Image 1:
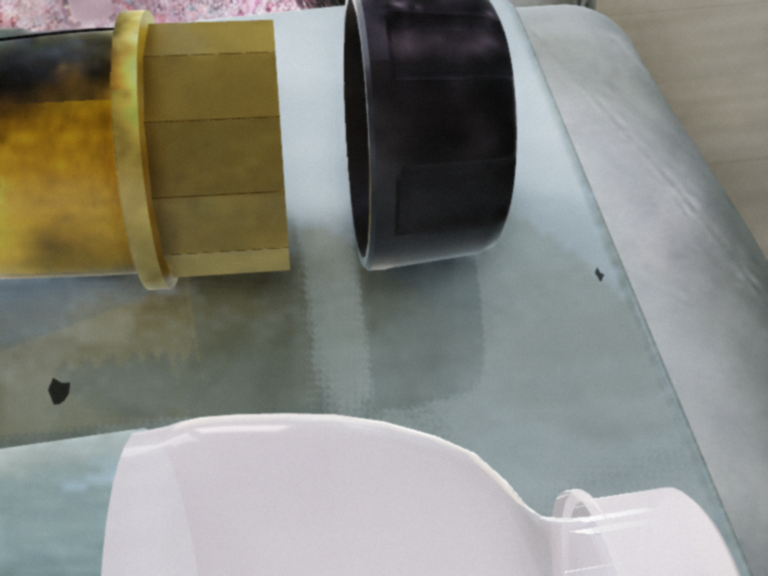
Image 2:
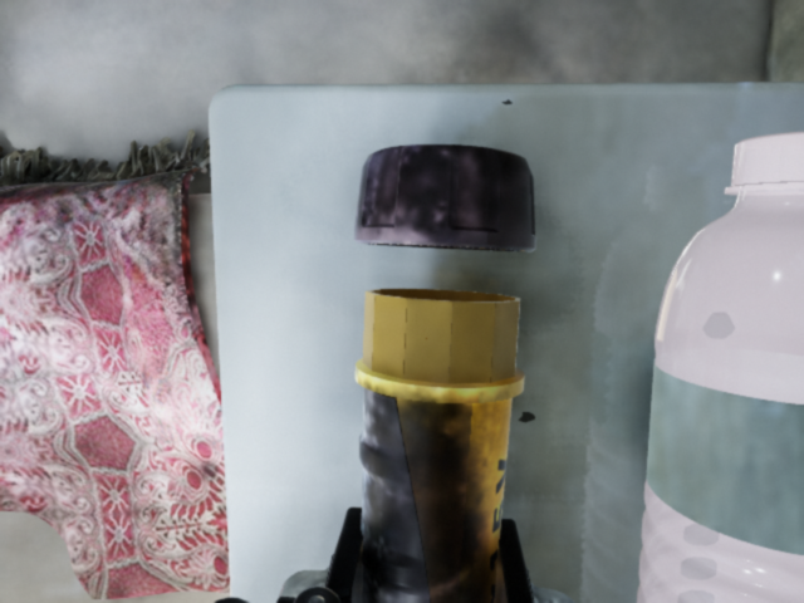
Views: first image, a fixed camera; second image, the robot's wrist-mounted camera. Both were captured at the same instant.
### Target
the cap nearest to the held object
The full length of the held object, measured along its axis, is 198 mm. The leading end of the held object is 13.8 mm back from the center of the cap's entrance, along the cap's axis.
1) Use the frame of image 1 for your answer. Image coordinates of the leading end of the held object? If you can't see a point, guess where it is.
(281, 147)
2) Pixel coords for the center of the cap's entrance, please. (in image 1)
(355, 132)
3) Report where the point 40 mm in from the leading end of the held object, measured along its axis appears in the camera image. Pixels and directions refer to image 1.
(60, 158)
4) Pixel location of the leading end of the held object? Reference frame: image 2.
(443, 294)
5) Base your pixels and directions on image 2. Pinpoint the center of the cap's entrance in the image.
(443, 247)
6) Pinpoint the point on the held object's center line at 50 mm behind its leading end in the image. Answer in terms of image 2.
(434, 458)
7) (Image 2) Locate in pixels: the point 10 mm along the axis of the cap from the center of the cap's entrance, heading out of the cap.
(441, 281)
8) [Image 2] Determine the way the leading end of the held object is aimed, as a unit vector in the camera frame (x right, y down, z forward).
[0.05, -0.99, -0.09]
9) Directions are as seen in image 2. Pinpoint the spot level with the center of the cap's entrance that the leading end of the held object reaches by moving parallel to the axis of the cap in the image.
(445, 247)
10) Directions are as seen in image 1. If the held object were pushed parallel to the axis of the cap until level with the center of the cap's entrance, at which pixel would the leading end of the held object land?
(355, 143)
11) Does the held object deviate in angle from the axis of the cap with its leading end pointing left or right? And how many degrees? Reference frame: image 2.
0°
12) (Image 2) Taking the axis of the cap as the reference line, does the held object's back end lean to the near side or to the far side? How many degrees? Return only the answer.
0°
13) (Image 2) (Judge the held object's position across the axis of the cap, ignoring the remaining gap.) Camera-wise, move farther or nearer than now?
Nearer
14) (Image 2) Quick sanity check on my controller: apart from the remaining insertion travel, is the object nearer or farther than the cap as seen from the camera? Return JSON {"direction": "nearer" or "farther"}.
{"direction": "farther"}
